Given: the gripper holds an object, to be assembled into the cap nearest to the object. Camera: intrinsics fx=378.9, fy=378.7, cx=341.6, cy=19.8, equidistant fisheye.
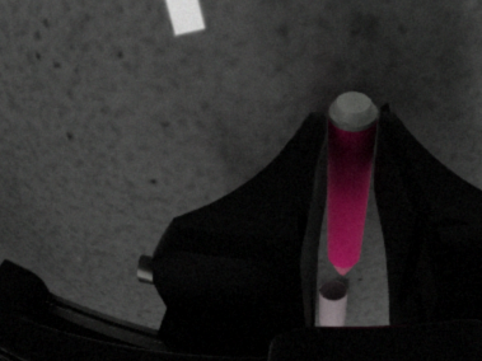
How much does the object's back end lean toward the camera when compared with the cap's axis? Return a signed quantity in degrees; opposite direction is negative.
15
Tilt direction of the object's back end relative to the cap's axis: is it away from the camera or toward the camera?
Toward
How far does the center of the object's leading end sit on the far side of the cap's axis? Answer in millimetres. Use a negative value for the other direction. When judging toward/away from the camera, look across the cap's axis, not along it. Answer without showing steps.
-5.0
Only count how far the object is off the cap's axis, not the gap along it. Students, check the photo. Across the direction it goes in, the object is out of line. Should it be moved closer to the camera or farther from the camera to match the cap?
Farther
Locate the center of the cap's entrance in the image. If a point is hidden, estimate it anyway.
[333, 290]
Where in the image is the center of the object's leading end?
[342, 273]
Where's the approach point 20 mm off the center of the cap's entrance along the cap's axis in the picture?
[334, 269]
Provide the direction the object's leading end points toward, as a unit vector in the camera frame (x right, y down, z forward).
[-0.03, 0.89, 0.45]
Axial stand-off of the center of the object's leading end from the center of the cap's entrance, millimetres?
23.1 mm
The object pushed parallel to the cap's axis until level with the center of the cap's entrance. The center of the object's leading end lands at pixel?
[340, 297]
